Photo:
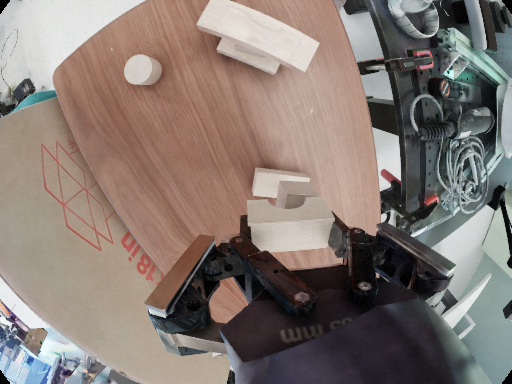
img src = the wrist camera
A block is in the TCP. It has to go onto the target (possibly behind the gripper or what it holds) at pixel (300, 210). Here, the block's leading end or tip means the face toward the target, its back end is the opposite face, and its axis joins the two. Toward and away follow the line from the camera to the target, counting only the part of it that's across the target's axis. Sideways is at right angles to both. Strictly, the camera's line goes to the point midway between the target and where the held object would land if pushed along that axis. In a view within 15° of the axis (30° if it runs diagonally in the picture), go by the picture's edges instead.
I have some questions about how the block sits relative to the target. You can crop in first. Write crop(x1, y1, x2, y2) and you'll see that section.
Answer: crop(230, 140, 350, 260)
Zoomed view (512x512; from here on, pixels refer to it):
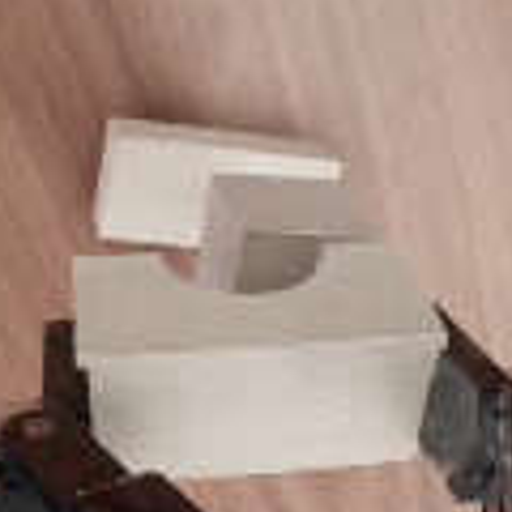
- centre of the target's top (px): (300, 301)
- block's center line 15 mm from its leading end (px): (249, 362)
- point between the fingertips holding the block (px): (238, 349)
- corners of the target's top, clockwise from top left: (241, 230), (384, 234), (352, 364), (218, 365)
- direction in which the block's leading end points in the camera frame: [-0.06, -0.51, 0.86]
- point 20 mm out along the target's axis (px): (332, 357)
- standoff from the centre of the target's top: 4 mm
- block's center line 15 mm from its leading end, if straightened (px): (254, 356)

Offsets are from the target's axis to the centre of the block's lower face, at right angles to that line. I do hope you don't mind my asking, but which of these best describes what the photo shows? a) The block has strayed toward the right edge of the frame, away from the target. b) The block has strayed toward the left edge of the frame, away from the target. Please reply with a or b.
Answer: b

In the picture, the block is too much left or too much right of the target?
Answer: Too much left

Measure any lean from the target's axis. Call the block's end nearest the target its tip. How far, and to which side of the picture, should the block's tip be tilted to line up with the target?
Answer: 5° to the left

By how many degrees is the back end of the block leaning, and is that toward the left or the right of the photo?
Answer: 5°, toward the left.

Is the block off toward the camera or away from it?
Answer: toward

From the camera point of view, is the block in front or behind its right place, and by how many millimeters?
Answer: In front, 7 mm

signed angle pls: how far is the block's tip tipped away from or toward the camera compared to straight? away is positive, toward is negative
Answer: -3°

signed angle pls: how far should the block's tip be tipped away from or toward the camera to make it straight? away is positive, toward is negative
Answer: +3°

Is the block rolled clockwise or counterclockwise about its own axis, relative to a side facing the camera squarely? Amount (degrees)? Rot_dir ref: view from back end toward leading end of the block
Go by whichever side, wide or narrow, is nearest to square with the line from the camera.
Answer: clockwise, 17 deg

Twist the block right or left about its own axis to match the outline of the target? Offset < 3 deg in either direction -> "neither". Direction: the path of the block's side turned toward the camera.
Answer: right

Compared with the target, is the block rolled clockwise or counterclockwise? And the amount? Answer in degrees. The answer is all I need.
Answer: counterclockwise, 6 deg
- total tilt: 6 deg
